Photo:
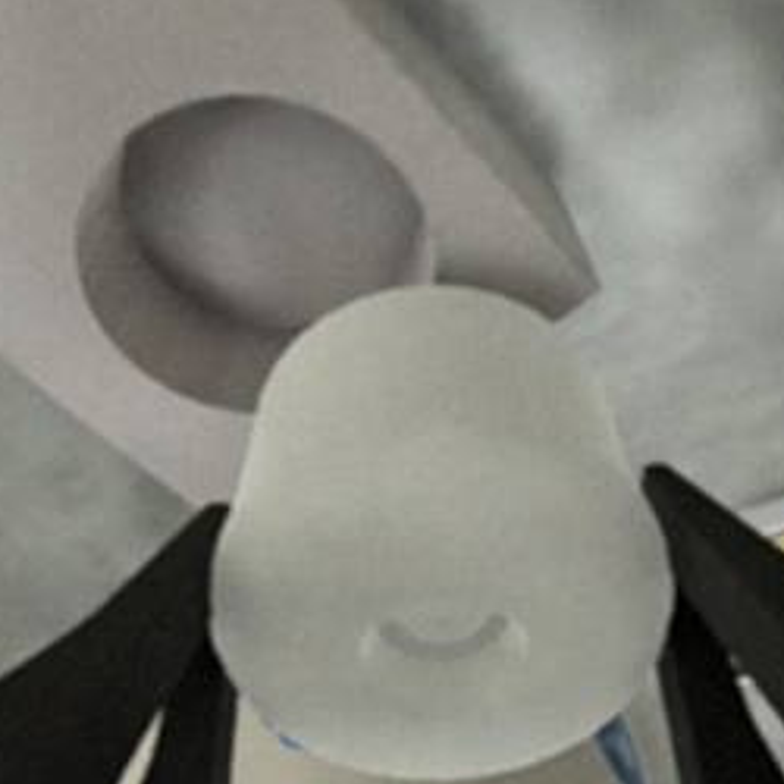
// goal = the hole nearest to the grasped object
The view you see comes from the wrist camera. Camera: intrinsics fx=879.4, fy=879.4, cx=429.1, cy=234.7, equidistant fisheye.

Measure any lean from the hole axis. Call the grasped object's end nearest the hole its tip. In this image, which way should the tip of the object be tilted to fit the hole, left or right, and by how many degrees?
Left, 2 degrees
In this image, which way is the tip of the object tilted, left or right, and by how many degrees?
Right, 2 degrees
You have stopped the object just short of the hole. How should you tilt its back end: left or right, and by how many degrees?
Right, 2°
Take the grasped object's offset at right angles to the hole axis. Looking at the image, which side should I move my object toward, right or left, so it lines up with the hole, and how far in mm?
Left, 31.0 mm
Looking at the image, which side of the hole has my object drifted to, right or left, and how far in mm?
Right, 31.0 mm
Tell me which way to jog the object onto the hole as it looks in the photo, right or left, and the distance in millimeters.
Left, 31.0 millimeters
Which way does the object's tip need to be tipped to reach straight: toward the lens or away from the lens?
Toward the lens, by 8°.
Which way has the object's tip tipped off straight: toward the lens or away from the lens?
Away from the lens, by 8°.
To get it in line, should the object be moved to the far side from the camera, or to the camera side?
To the camera side, 22.4 mm.
